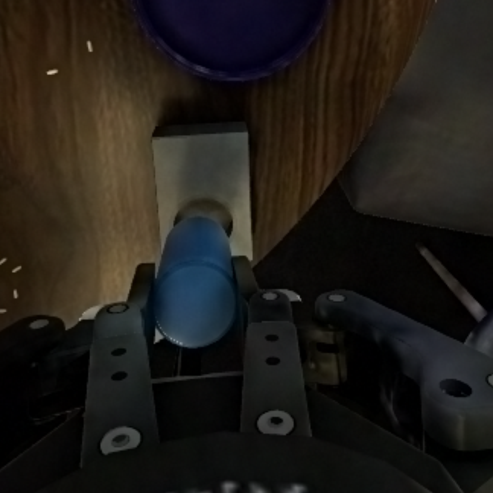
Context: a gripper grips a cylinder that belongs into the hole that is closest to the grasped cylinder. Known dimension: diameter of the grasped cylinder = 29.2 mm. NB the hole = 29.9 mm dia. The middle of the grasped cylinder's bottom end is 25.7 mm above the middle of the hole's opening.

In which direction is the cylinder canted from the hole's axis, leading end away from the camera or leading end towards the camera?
Away

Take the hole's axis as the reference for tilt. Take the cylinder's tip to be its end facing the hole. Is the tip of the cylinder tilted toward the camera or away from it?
away

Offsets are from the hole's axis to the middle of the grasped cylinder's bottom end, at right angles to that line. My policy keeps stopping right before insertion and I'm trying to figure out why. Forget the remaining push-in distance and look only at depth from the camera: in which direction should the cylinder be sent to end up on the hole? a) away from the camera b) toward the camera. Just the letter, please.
a

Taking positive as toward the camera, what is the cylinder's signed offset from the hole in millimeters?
+2 mm

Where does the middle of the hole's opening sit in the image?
[203, 225]

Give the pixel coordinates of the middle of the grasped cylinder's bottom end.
[197, 247]

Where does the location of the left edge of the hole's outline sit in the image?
[173, 225]

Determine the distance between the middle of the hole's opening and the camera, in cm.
25.3 cm

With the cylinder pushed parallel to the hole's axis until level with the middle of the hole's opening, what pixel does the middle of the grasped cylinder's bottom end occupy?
[198, 221]
